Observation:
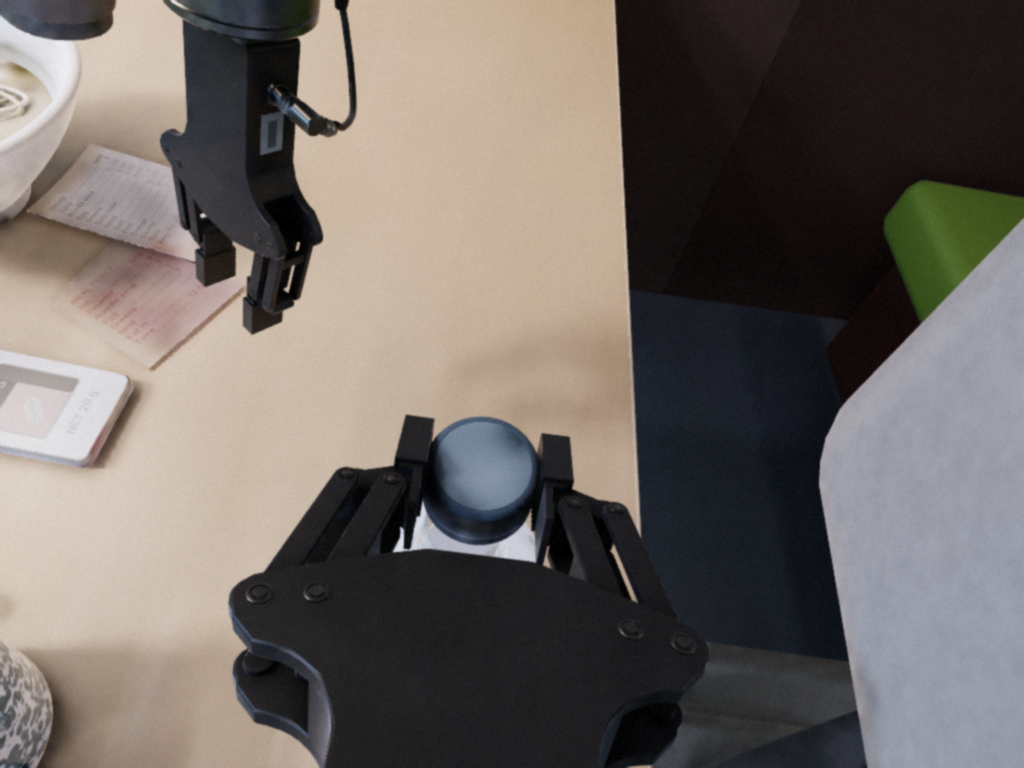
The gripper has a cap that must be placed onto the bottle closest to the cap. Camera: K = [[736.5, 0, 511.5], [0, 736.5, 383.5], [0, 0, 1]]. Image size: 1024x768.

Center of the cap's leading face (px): (477, 492)
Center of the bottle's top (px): (462, 525)
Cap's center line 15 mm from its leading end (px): (482, 468)
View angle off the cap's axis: 24.8 degrees
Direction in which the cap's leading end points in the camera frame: [-0.12, 0.54, 0.83]
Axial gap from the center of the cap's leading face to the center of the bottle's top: 30.7 mm
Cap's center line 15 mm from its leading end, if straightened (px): (484, 467)
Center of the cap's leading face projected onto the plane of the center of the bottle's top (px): (466, 536)
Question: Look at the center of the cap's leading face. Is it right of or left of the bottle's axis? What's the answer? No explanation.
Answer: Right
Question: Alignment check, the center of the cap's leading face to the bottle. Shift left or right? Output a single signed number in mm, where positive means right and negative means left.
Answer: -2.0
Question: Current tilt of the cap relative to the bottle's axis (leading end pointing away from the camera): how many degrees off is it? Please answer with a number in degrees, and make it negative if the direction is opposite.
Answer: 1.8
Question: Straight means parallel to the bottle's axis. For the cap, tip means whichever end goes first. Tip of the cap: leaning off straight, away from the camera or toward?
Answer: Away
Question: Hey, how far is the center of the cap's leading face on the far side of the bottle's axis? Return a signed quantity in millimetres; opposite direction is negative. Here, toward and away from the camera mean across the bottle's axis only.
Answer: -3.3
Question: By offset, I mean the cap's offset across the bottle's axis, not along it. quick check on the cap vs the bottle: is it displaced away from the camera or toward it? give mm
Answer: toward the camera, 3.3 mm
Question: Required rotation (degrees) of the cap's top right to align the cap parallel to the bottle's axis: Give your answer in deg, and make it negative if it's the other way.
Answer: 1.3
